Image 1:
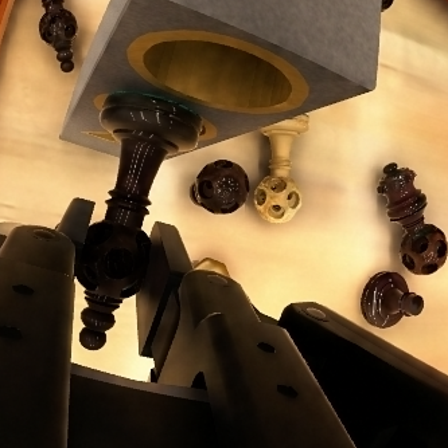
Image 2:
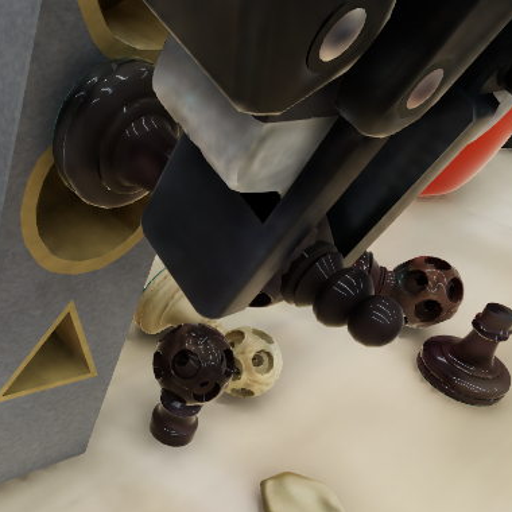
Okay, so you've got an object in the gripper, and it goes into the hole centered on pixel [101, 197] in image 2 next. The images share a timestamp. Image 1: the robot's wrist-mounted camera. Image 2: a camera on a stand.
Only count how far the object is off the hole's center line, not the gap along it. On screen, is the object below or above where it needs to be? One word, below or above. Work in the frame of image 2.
above
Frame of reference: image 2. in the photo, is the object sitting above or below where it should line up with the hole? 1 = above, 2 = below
1
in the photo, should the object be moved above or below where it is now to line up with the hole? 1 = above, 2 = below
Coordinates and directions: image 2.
2
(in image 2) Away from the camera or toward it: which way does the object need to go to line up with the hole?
away
